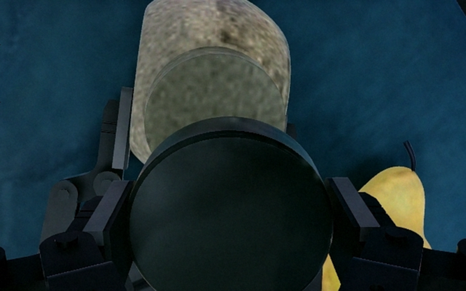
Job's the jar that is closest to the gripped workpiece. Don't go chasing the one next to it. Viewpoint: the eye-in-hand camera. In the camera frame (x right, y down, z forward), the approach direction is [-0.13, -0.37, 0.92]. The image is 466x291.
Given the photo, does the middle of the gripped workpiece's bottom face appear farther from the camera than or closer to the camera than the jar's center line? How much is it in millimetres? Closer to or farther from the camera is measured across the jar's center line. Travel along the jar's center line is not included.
Farther, 14.3 mm

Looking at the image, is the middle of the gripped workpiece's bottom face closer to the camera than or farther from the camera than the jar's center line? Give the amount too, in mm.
Farther, 14.3 mm

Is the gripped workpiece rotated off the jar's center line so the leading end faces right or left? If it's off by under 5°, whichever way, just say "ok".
Right

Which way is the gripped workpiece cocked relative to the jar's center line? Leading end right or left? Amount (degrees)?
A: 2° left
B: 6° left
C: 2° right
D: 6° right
D

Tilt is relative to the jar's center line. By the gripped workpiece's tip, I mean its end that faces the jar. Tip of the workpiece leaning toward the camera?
No
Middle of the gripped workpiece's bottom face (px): (229, 205)
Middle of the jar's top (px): (216, 125)
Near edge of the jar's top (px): (197, 55)
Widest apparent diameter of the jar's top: 143 px
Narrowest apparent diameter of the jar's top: 134 px
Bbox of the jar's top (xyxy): [143, 54, 286, 188]
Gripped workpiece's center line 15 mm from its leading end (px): (229, 228)
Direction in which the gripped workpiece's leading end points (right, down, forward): [-0.01, -0.31, 0.95]
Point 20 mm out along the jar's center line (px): (221, 144)
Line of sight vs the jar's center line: 20°
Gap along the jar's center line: 37.1 mm
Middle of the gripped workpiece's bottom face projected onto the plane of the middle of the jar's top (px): (218, 160)
